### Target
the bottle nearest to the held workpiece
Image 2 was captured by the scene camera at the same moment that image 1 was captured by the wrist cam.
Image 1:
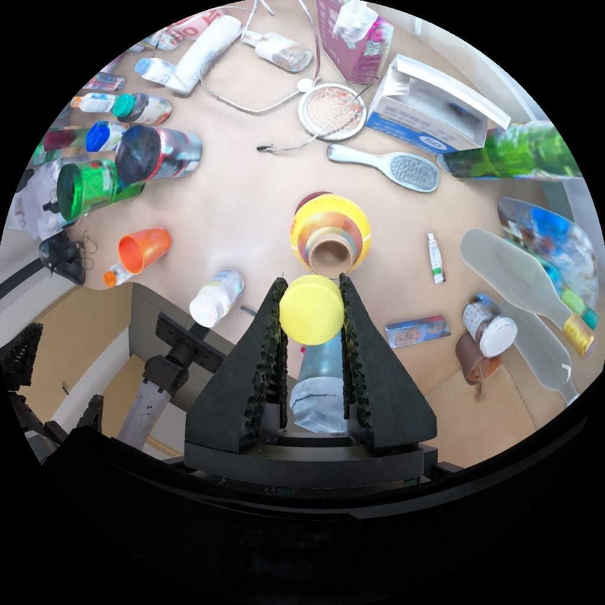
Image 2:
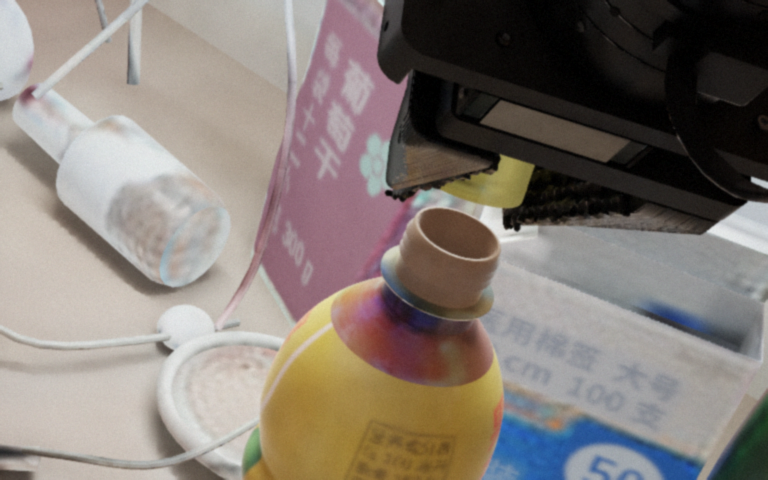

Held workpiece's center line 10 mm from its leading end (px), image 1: (311, 311)
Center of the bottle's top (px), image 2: (458, 233)
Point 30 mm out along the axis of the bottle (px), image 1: (330, 282)
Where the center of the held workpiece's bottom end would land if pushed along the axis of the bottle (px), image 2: (432, 258)

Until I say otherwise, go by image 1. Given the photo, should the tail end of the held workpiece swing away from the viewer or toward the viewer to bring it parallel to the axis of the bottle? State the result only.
Away

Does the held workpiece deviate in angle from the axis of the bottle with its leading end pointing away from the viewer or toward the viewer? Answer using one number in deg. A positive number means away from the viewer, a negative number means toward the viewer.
+13

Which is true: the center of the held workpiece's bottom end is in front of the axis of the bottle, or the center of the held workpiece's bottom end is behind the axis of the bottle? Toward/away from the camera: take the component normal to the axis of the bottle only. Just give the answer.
Behind
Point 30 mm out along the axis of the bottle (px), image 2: (497, 142)
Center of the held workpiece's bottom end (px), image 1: (313, 304)
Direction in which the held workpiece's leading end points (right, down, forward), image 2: [-0.32, 0.89, 0.32]
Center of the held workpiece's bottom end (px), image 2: (464, 182)
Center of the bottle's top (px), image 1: (330, 260)

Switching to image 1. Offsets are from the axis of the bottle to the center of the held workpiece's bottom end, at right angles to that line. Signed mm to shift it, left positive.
-7.4 mm

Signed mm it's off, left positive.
7.4 mm
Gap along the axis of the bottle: 24.3 mm
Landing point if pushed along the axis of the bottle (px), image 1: (316, 283)
